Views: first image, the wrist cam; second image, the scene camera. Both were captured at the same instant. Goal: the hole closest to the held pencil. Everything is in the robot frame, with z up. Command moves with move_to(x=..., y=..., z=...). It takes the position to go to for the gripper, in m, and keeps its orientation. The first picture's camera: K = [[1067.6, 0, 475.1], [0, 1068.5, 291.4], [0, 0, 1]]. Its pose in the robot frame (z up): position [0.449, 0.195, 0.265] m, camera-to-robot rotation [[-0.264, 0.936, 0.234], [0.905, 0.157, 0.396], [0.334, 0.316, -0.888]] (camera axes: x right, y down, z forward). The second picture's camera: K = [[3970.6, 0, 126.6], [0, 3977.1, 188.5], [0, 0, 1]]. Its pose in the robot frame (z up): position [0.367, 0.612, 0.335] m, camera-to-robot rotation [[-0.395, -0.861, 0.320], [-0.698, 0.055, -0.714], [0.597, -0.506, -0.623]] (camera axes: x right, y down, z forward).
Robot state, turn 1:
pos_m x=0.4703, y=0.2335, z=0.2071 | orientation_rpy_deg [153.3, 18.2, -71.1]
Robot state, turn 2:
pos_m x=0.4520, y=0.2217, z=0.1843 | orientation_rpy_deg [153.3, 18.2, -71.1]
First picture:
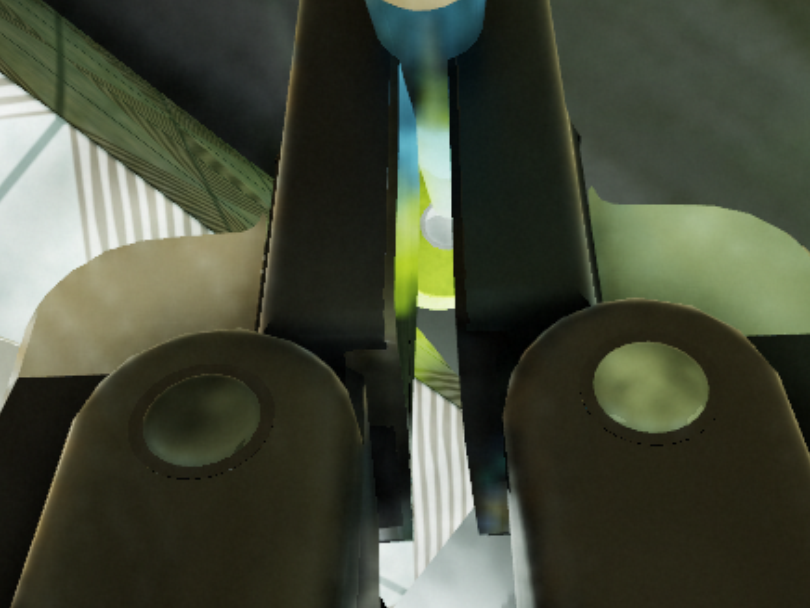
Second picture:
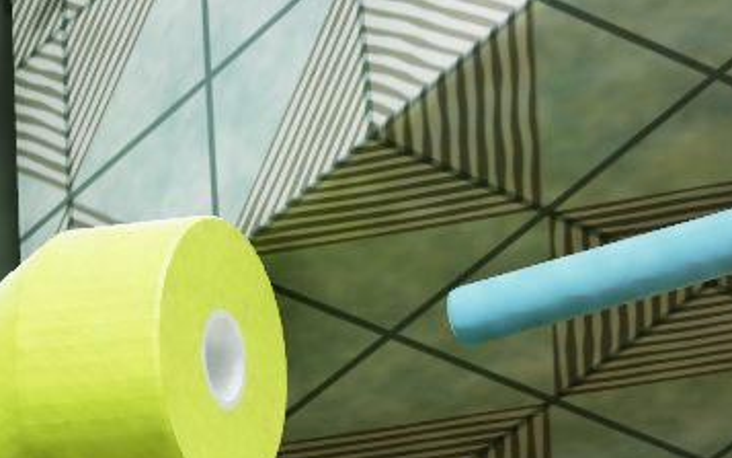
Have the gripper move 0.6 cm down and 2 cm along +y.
move_to(x=0.4520, y=0.2417, z=0.1783)
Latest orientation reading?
[153.3, 18.2, -71.1]
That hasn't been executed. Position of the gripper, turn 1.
x=0.4703, y=0.2335, z=0.2071
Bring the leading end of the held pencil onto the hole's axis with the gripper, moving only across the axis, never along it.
move_to(x=0.4500, y=0.2238, z=0.1840)
